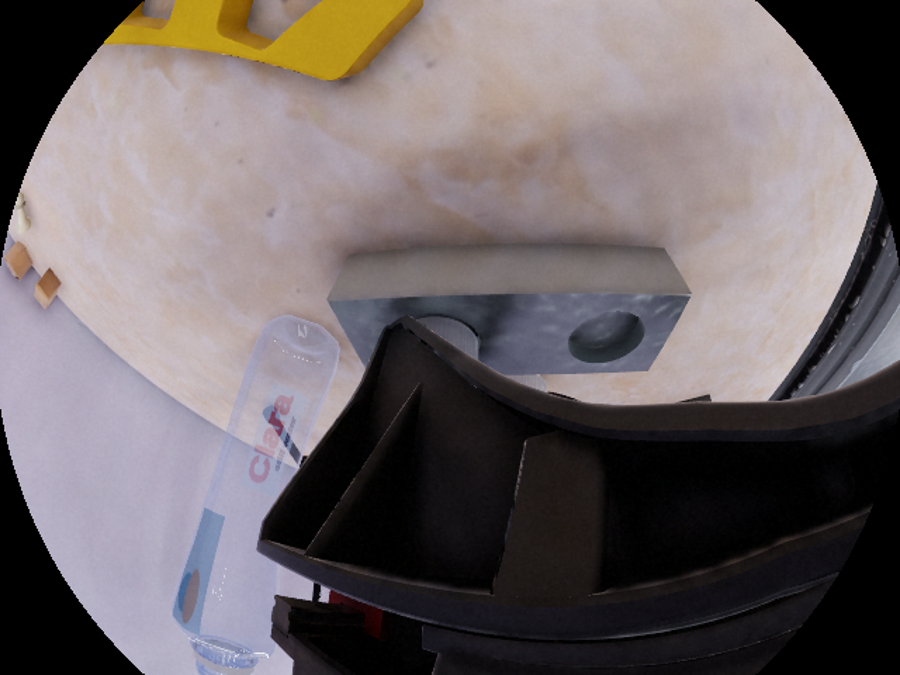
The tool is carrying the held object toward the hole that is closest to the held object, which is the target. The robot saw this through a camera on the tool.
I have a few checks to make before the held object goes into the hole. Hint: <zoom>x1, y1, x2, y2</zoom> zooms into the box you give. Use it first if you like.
<zoom>380, 260, 530, 410</zoom>
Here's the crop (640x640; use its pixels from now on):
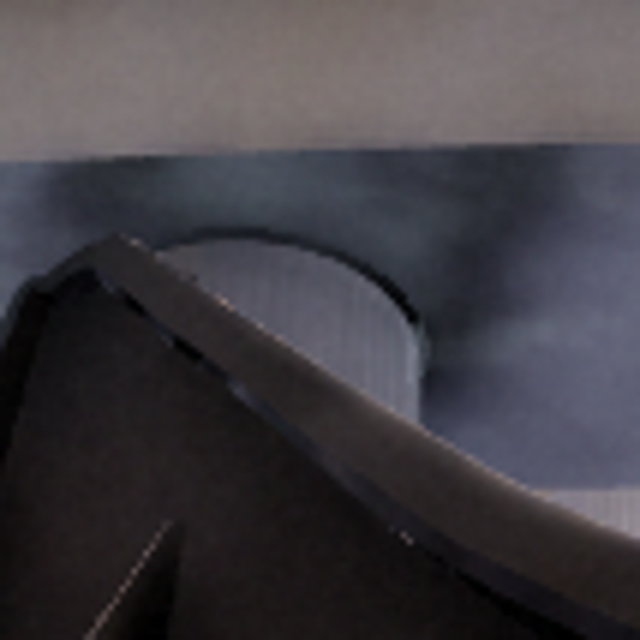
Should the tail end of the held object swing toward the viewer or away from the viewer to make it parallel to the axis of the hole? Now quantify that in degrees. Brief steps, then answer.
Leading end at [244, 365]
10 mm back along its center line: [237, 456]
If it were straight, that would be at [231, 460]
The difference has a component of 4.0 px toward the viewer
At about 6.46 px/mm, that's 4.0 / 6.46 = 0.6 mm
Its tail end leans asin(0.6 / 10) = 3° that way, so its leading end points away from the viewer
Answer: away, 3 degrees
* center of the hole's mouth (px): [250, 348]
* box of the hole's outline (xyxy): [77, 227, 427, 446]
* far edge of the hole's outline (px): [237, 444]
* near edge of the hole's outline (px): [267, 230]
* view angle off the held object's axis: 50 degrees
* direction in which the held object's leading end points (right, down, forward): [0.03, -0.74, 0.67]
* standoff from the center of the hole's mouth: 1.8 mm
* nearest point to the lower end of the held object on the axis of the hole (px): [248, 364]
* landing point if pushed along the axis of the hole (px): [246, 349]
